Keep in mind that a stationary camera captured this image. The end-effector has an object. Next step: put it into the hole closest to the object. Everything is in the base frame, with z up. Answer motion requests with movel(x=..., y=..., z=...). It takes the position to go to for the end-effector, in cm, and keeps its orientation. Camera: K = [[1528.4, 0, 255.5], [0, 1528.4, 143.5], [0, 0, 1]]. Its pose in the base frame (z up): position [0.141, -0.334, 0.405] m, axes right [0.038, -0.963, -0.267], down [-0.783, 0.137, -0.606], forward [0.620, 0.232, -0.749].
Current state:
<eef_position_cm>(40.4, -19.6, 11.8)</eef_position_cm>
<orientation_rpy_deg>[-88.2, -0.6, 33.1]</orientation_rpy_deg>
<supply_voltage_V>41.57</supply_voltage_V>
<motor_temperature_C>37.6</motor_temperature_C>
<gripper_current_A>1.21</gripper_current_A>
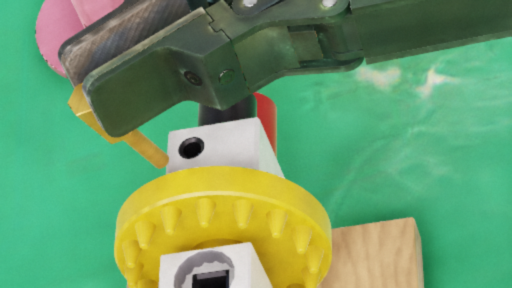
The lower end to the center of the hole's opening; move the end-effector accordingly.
movel(x=40.9, y=-20.4, z=11.7)
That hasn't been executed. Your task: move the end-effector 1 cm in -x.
movel(x=39.4, y=-19.6, z=11.8)
